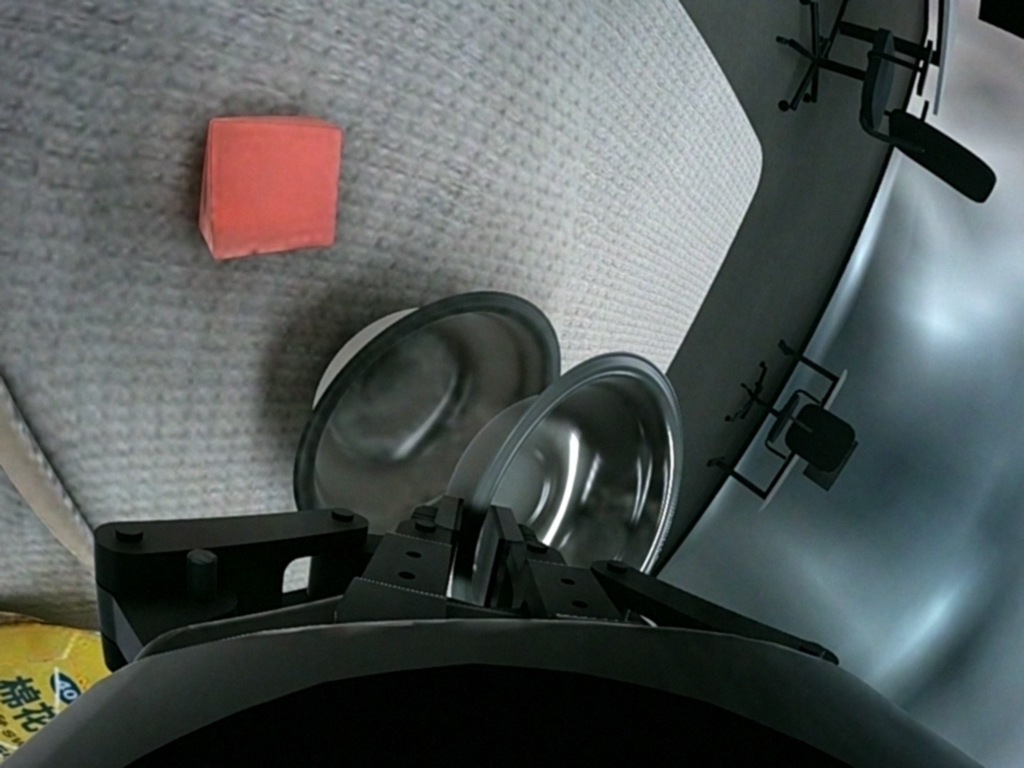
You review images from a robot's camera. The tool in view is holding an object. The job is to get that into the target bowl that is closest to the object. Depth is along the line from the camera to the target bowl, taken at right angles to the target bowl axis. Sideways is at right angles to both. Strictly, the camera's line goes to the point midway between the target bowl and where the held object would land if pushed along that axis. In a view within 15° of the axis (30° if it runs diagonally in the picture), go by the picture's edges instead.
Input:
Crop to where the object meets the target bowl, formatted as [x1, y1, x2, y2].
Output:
[180, 10, 720, 550]
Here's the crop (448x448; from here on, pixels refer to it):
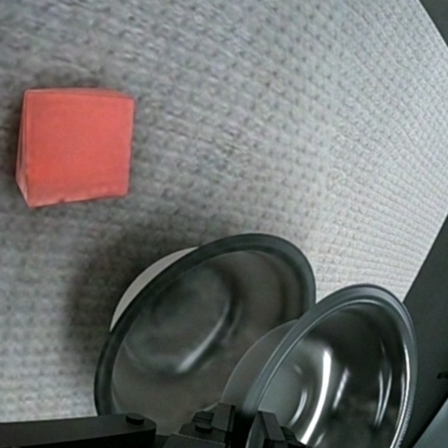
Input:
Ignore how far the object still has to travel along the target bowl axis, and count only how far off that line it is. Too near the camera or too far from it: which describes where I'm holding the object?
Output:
Too far from it.
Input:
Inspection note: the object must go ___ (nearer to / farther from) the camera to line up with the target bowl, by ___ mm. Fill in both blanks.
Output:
Nearer to, 25.0 mm
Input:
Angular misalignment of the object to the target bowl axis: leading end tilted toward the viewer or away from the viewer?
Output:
away
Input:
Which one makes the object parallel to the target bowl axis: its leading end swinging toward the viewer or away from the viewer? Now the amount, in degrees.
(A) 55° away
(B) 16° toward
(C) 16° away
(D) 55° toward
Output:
B
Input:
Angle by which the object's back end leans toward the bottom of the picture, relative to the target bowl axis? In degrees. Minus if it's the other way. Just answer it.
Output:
-13
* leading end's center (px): [277, 400]
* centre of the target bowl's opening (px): [220, 358]
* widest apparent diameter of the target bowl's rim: 235 px
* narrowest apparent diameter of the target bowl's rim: 144 px
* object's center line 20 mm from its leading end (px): [305, 413]
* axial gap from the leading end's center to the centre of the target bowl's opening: 26.4 mm
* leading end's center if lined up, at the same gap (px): [252, 391]
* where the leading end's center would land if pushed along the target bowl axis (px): [245, 370]
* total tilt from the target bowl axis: 21°
